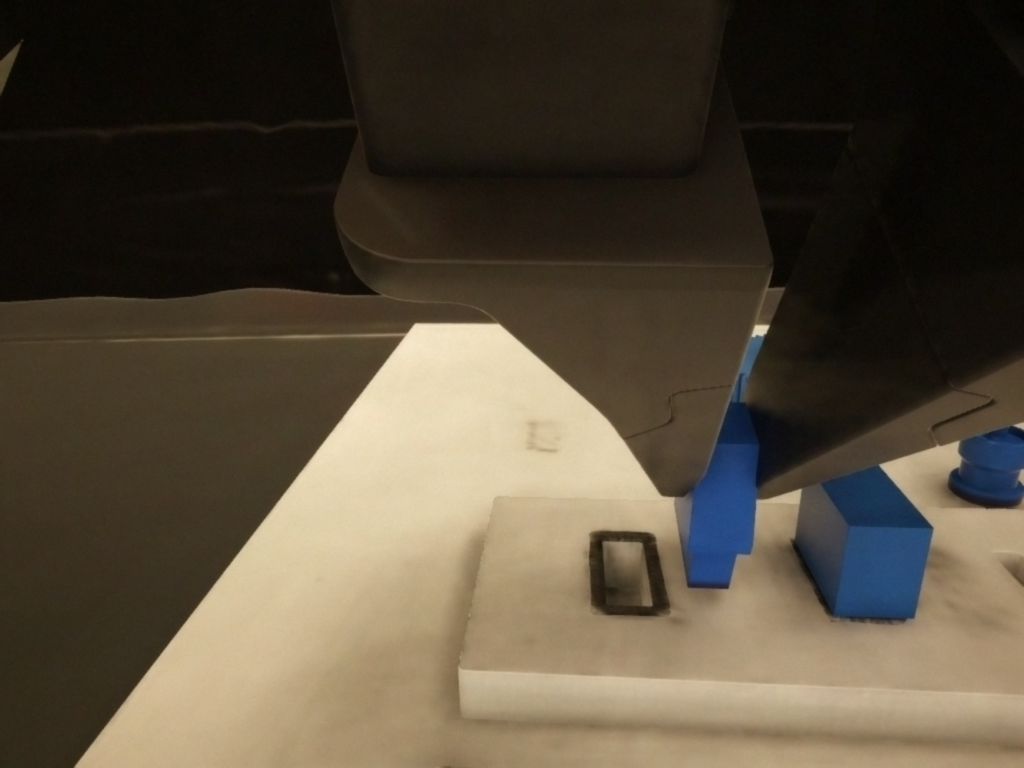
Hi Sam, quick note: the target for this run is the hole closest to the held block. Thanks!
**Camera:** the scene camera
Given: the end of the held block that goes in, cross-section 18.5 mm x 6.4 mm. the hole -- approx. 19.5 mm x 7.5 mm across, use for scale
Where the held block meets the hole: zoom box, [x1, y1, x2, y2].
[560, 360, 880, 680]
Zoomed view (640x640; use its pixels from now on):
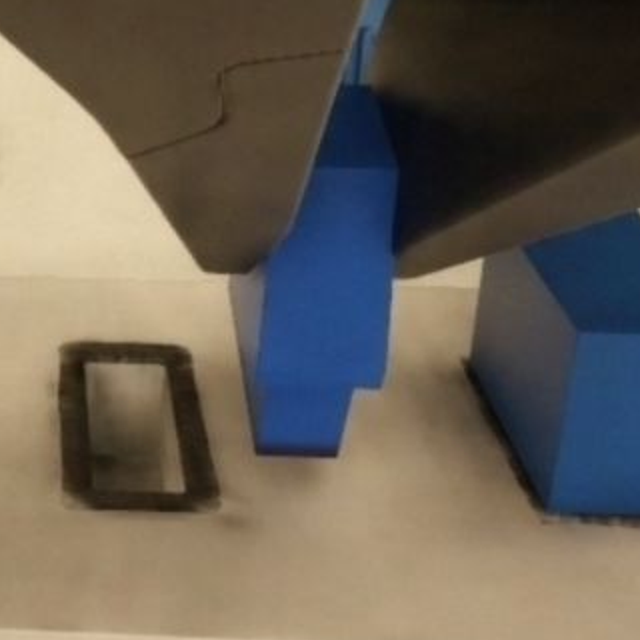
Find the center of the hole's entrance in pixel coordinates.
(131, 419)
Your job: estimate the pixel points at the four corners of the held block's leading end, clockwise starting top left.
(227, 286), (300, 288), (337, 458), (255, 455)
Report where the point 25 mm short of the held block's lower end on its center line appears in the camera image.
(323, 140)
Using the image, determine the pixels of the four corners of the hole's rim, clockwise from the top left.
(83, 355), (166, 357), (188, 493), (91, 490)
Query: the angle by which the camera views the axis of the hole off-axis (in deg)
56°
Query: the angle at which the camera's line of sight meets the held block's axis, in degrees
43°
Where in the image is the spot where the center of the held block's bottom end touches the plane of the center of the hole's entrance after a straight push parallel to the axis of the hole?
(275, 409)
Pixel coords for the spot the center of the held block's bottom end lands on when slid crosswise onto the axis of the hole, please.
(133, 377)
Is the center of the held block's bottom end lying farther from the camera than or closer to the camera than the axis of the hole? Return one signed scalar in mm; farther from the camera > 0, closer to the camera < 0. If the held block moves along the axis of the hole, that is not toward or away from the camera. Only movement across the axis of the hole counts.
4
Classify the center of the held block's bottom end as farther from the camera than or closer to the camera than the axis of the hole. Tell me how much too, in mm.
Farther, 4 mm
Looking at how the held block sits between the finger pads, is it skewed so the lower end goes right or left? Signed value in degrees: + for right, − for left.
0
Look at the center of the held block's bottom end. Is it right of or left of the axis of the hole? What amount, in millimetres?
Right, 12 mm
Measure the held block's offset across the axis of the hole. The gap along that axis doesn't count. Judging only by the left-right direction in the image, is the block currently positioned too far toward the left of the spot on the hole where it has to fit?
No
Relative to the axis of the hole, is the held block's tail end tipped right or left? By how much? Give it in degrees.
Right, 3°
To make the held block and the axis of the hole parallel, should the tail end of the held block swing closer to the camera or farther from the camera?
Farther
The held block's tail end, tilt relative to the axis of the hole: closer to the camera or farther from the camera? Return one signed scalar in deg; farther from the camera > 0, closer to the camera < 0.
-16
